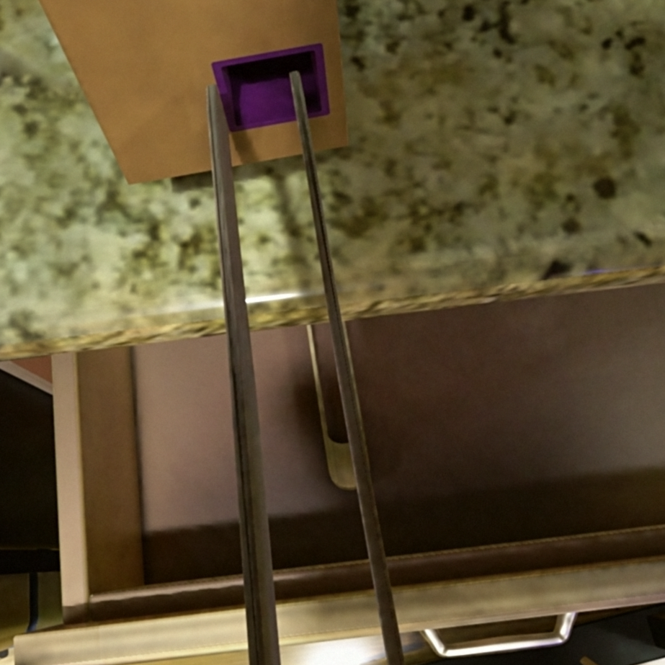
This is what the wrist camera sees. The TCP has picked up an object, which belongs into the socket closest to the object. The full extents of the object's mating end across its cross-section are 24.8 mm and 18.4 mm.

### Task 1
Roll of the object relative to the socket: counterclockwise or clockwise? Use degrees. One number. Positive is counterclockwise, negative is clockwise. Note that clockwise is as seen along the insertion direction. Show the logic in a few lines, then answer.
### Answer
Across its leading end, its midline runs from (213, 110) to (302, 96)
Matched to the socket, that would run from (213, 110) to (302, 95)
So it's rolled about 1° clockwise
So: -1
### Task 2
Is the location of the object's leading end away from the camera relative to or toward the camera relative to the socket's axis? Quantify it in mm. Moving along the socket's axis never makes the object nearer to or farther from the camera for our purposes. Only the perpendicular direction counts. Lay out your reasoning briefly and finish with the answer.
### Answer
Leading end at (257, 103), socket at (273, 90)
Gap along the axis ≈ 10.2 mm
Pushed straight in, it lands at (253, 78)
Its miss has a component of 14.6 px toward the camera
Scale that way ≈ 3.18 px/mm
Offset = 14.6 / 3.18 = 4.6 mm
So: Toward, 4.6 mm
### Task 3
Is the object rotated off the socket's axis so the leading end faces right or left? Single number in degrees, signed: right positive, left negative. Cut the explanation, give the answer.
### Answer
1
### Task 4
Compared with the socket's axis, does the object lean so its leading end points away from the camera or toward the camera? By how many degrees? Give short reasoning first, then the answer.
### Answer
If it were straight, the object would be seen about 39° from end-on
It's seen about 34° from end-on
Its back end leans 39 - 34 = 5° toward the camera, so its leading end points away from the camera
So: Away, 5°
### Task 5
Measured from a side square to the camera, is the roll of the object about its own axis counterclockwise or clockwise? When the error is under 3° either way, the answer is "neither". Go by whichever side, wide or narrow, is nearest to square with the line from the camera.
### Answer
Counterclockwise
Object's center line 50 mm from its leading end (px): (274, 234)
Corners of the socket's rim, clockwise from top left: (220, 66), (314, 50), (322, 111), (236, 126)
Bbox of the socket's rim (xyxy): [220, 50, 322, 126]
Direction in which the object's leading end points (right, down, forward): [-0.14, -0.86, 0.48]
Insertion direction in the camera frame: [-0.16, -0.90, 0.41]
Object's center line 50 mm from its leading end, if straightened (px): (280, 245)
